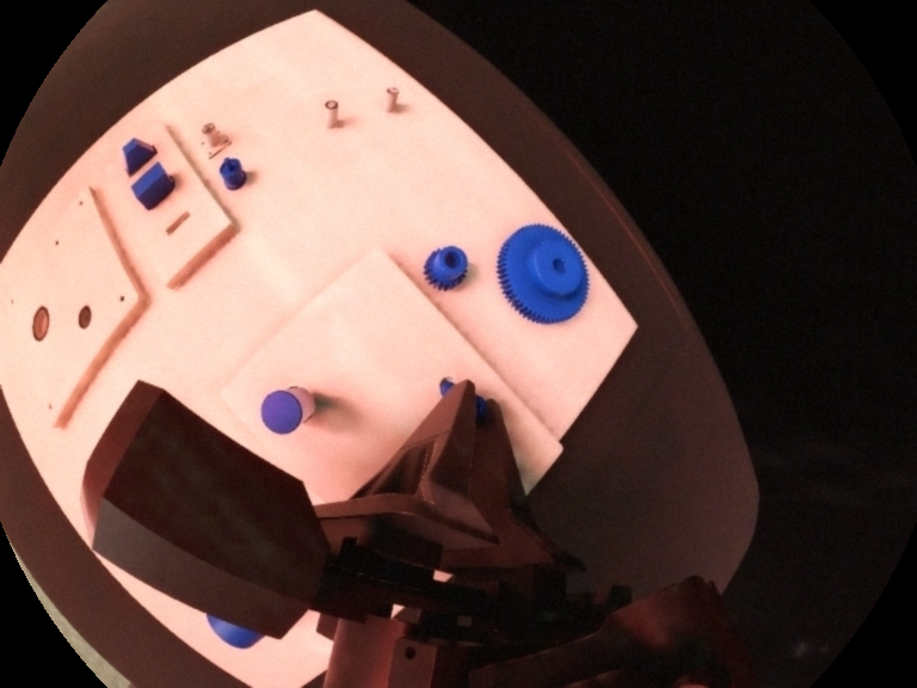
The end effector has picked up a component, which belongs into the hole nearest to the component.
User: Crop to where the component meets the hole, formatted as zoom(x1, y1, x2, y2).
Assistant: zoom(390, 330, 510, 450)
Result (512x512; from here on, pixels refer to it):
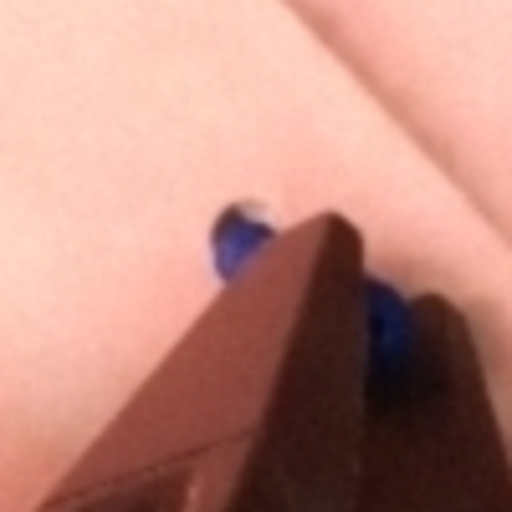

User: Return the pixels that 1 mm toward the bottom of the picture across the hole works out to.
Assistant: 8.7

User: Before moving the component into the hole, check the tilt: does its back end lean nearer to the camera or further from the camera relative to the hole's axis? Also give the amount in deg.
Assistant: Unclear from this view: somewhere between 8° nearer and 52° further. A closer look or another angle would help.

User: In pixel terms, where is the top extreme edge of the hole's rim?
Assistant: (253, 199)

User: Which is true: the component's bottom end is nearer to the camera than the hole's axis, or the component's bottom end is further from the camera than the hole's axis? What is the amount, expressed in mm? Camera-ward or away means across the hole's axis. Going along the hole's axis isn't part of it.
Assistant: Nearer, 0.9 mm

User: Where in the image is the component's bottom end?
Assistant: (246, 253)

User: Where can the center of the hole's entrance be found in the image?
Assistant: (250, 238)

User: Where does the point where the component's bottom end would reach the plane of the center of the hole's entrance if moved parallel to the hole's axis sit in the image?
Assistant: (242, 252)

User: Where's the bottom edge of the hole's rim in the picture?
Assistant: (247, 277)

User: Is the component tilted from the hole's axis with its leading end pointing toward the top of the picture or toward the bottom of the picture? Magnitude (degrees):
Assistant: Can't tell exactly from this view: probably between 57° up and 2° down. A closer look or another angle would help.

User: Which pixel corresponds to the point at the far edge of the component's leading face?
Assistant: (279, 253)

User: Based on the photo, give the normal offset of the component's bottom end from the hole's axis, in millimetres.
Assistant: 1.9 mm

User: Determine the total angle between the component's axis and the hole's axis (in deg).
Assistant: 18°
